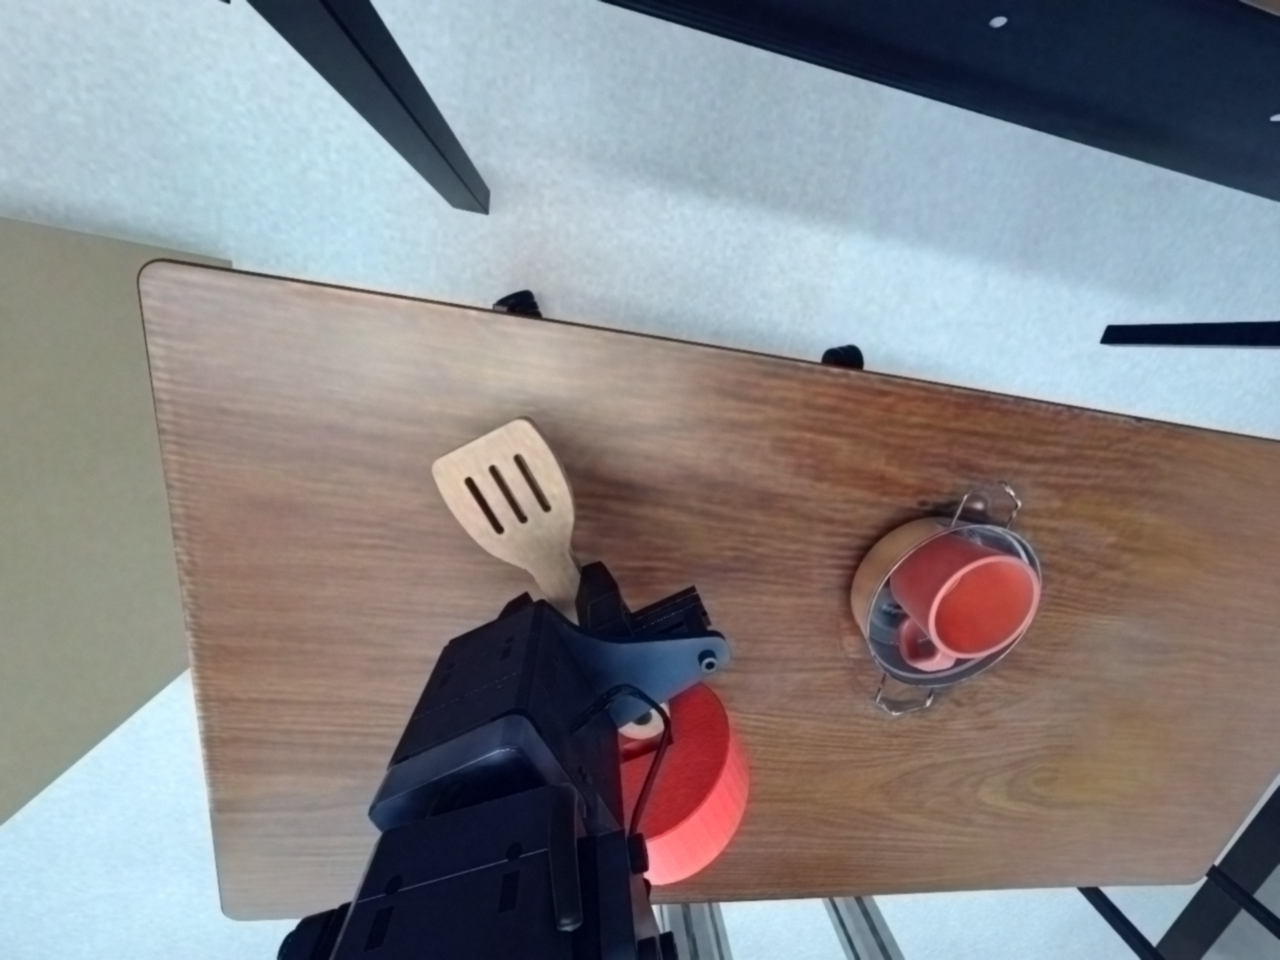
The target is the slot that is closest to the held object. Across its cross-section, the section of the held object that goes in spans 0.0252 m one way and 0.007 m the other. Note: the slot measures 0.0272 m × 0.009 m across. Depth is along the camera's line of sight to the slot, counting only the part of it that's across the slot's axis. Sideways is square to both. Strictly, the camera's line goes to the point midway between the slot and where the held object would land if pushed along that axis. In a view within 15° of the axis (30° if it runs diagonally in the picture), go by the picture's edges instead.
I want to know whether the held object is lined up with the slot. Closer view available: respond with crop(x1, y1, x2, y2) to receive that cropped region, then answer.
crop(590, 680, 720, 810)
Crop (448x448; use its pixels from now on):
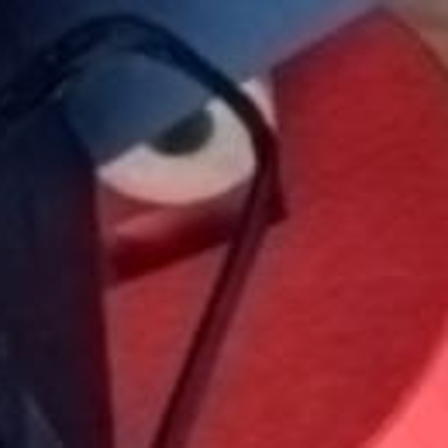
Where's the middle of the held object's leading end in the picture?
(215, 173)
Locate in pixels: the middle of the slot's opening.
(190, 226)
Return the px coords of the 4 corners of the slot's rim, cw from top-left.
(97, 233), (279, 161), (288, 219), (99, 293)
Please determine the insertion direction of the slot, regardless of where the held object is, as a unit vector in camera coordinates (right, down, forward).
[0.39, 0.86, 0.32]
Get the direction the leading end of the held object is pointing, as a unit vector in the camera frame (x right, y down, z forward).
[0.41, 0.85, 0.32]
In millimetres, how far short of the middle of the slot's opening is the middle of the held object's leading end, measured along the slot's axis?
5 mm
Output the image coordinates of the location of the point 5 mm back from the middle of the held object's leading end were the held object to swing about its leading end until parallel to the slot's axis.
(201, 148)
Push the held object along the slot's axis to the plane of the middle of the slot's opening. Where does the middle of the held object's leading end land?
(229, 197)
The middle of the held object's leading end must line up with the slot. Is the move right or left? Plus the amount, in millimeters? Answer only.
Left, 6 mm
